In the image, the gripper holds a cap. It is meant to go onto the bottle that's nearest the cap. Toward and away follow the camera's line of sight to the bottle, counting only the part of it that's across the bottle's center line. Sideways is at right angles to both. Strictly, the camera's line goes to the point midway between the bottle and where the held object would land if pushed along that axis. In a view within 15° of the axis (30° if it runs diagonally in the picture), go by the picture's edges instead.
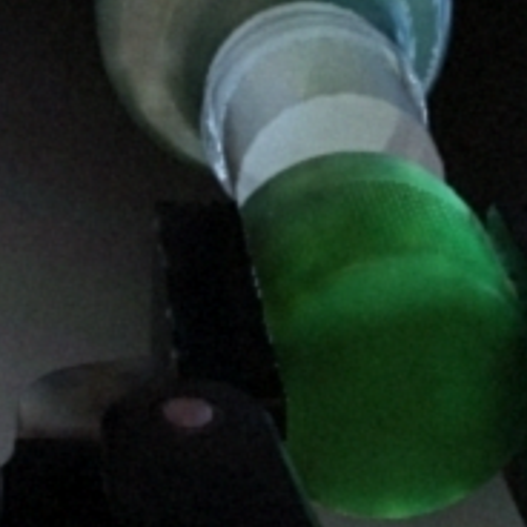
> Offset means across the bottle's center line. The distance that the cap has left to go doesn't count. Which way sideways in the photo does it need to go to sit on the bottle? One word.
right
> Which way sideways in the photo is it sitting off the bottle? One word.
left
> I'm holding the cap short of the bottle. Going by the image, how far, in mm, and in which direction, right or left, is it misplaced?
1.9 mm, left
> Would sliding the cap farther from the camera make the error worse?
Yes
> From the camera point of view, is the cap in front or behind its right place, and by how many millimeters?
Behind, 2.4 mm
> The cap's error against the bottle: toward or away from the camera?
Away
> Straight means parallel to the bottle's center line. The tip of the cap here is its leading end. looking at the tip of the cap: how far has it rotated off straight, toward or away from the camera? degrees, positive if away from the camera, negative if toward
-3°
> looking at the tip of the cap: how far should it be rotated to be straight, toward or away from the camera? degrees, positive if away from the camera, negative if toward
+3°
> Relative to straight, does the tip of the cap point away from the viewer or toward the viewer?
toward
